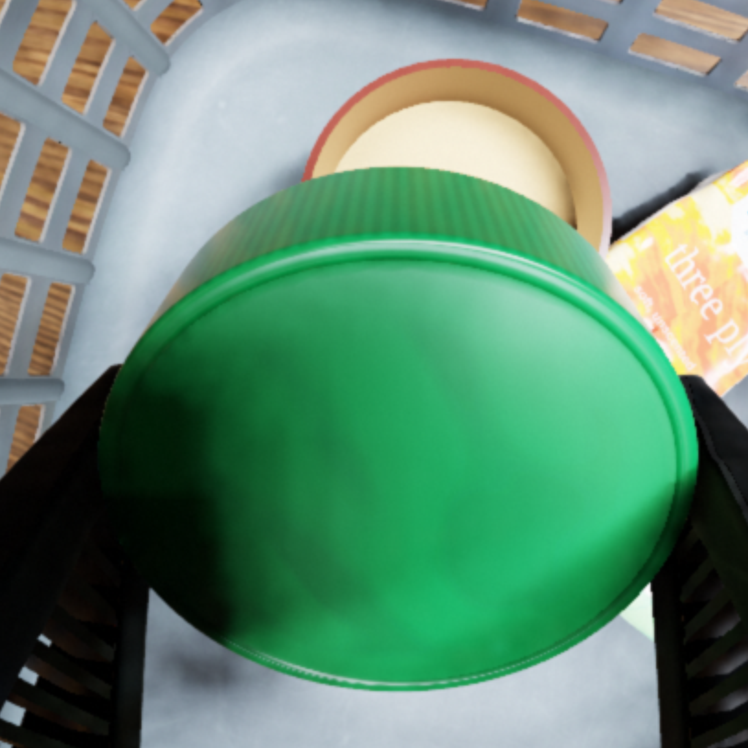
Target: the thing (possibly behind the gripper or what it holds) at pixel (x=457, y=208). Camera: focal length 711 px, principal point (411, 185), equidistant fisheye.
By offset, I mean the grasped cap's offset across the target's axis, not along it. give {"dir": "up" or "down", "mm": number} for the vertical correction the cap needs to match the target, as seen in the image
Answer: {"dir": "up", "mm": 33}

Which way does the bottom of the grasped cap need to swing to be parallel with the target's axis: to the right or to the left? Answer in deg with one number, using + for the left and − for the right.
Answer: -0.7

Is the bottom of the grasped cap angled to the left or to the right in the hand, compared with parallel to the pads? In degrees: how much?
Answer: left, 0.9°

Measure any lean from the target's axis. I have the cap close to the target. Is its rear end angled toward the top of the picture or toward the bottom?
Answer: Bottom
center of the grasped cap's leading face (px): (397, 411)
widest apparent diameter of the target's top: 316 px
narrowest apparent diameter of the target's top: 304 px
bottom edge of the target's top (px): (458, 370)
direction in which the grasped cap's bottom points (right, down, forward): [-0.02, -0.27, 0.96]
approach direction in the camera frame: [0.00, 0.19, 0.98]

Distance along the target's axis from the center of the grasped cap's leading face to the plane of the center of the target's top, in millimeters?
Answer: Hard to tell from nearly end-on: about 26 to 40 mm. A look from the side would settle it.
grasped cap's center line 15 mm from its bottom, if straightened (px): (395, 427)
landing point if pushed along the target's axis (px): (400, 388)
